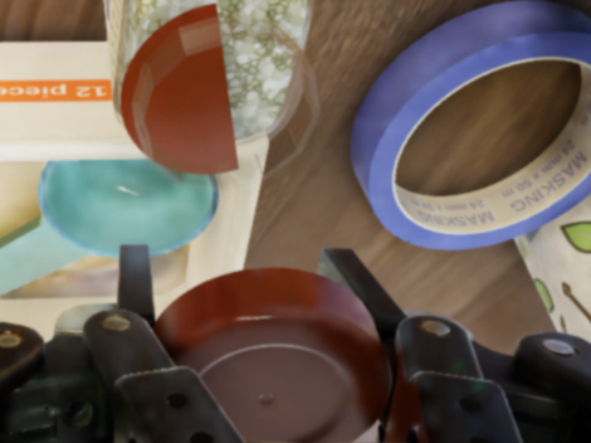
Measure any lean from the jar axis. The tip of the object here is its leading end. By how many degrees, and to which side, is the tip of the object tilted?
2° to the right
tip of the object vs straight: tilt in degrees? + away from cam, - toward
+7°
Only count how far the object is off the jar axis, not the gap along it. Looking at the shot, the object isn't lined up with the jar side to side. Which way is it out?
Left
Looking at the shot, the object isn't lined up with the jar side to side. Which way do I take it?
Right
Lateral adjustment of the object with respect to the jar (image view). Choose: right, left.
Right
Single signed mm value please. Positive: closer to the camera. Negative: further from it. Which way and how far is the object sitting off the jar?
-25.2
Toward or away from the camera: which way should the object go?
Toward the camera
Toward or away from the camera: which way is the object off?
Away from the camera
